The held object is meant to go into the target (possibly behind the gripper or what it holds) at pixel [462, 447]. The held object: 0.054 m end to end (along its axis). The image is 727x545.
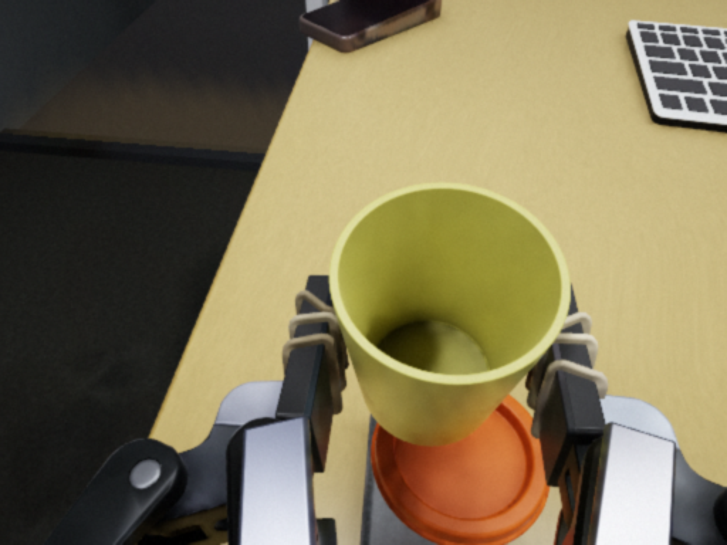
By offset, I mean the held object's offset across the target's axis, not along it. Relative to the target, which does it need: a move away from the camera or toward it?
toward
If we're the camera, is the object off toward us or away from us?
away from us
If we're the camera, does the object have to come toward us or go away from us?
toward us
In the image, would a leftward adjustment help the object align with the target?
No
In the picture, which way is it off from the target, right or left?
left
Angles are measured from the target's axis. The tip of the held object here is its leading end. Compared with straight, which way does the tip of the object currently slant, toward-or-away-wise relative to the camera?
Away from the camera
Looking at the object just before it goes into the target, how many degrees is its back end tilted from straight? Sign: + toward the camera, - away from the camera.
+11°
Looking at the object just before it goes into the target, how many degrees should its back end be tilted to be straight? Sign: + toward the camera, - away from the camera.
-11°
